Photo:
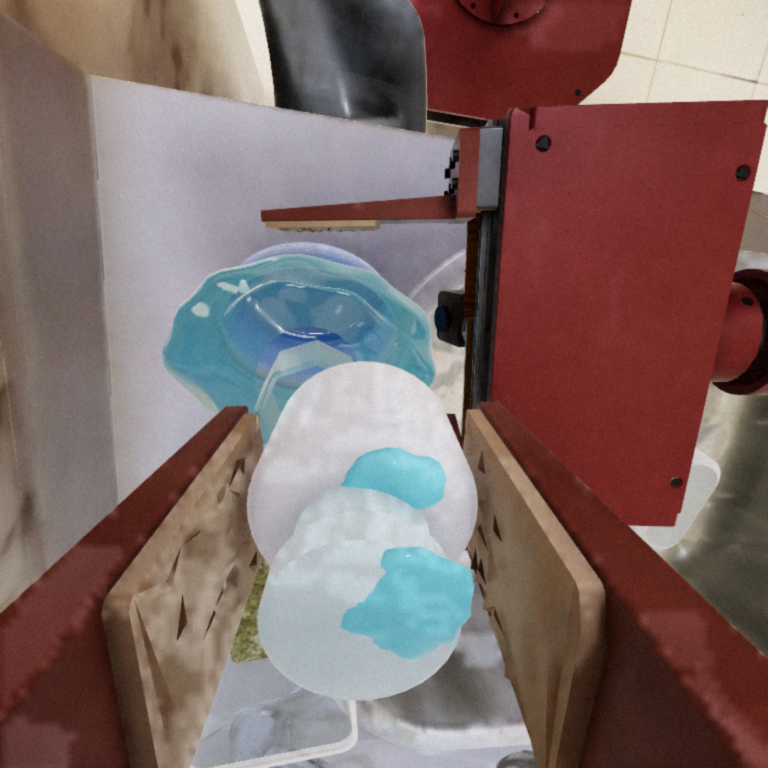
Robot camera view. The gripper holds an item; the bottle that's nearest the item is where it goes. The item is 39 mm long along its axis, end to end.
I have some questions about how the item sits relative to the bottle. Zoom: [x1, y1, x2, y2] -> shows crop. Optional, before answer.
[150, 250, 570, 670]
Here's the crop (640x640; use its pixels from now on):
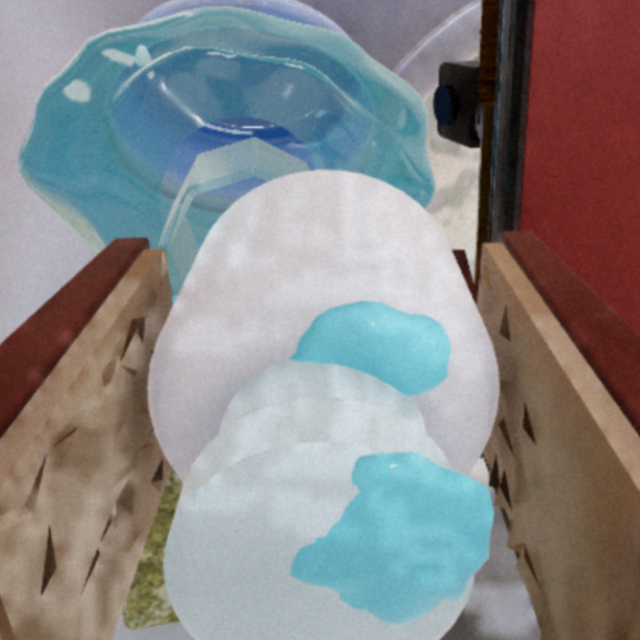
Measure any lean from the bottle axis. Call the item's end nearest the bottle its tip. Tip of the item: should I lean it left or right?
Left.
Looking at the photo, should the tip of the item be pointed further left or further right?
It should be pointed further left.
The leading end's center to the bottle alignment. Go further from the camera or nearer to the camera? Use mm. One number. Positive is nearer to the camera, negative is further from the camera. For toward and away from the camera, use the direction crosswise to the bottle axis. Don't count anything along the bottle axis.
-1.1
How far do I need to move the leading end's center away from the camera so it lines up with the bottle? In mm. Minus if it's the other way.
1.1
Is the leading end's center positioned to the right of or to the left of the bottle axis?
right
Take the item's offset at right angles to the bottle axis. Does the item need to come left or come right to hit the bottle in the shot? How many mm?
Left, 9.0 mm
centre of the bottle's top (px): (249, 251)
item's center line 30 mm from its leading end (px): (324, 481)
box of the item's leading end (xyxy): [192, 170, 459, 412]
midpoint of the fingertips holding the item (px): (326, 339)
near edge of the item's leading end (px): (312, 170)
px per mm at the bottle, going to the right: 7.0
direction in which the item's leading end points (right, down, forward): [-0.04, -0.31, 0.95]
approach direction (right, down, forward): [-0.16, -0.30, 0.94]
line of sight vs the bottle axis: 21°
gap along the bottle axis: 21.0 mm
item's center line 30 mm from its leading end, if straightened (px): (372, 476)
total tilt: 7°
